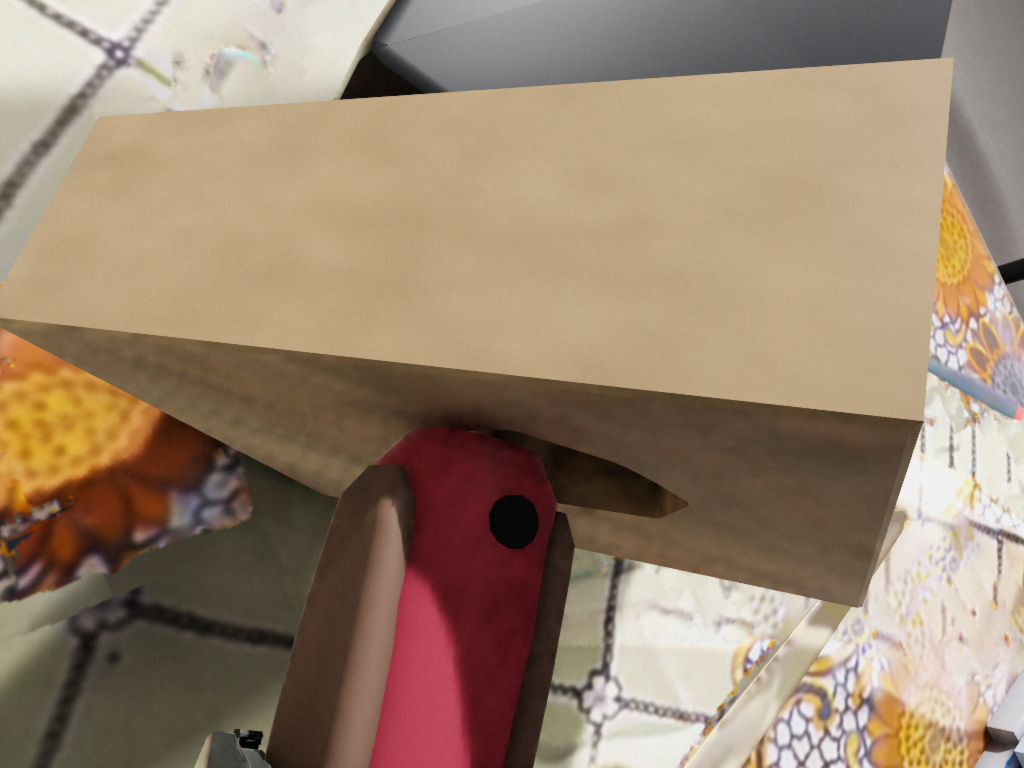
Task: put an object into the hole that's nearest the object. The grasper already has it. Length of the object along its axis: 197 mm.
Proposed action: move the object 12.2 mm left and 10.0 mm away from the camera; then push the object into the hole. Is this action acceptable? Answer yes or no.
No. That move goes the wrong way. Swing the object's back end 4° left, pivoting on its leading end. Shift the object 12.2 mm right and 10.0 mm away from the camera. Then guide it straight in.
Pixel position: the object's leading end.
(475, 443)
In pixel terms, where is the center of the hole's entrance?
(559, 477)
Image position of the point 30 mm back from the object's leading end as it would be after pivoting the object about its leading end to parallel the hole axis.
(402, 684)
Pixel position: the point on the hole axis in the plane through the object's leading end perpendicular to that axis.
(557, 485)
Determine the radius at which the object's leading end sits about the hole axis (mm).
15.8 mm
